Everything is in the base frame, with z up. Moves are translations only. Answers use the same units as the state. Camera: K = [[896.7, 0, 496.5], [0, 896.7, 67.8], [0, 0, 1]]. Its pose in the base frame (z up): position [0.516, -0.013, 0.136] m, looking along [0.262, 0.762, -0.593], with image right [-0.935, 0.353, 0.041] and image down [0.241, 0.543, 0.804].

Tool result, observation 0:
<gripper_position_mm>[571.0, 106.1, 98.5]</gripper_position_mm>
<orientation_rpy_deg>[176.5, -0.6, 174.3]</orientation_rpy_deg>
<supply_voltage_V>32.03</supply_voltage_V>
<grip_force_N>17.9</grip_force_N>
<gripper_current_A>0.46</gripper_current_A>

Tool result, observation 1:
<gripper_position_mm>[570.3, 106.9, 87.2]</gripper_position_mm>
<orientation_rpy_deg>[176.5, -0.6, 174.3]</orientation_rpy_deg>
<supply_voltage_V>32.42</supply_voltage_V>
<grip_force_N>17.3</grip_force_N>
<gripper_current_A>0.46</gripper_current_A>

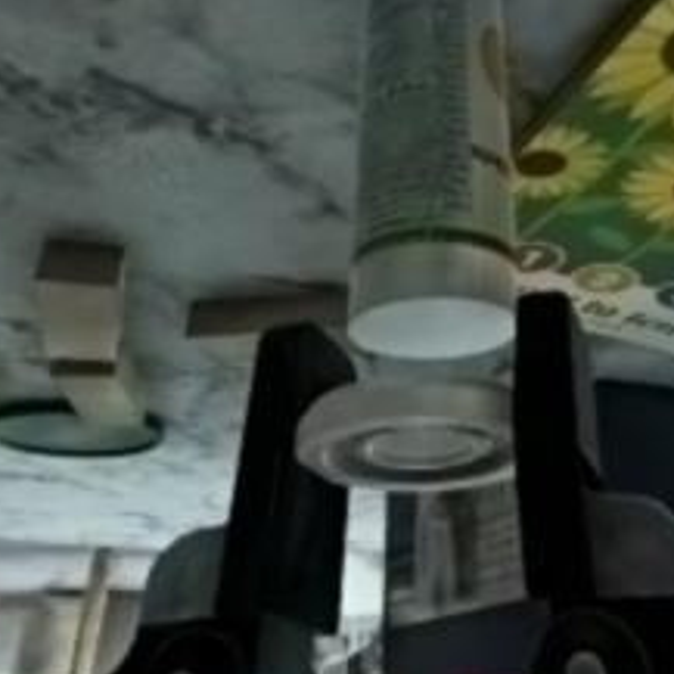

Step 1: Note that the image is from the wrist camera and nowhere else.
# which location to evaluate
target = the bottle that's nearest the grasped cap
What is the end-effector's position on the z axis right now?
87.2 mm

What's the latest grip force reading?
17.3 N

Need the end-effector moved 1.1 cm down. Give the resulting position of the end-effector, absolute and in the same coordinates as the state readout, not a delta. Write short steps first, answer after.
Now at [570.3, 106.9, 87.2]
Move by [0.0, 0.0, -11.0]
x: 570.3 + 0.0 = 570.3
y: 106.9 + 0.0 = 106.9
z: 87.2 - 11.0 = 76.2
Final answer: [570.3, 106.9, 76.2]
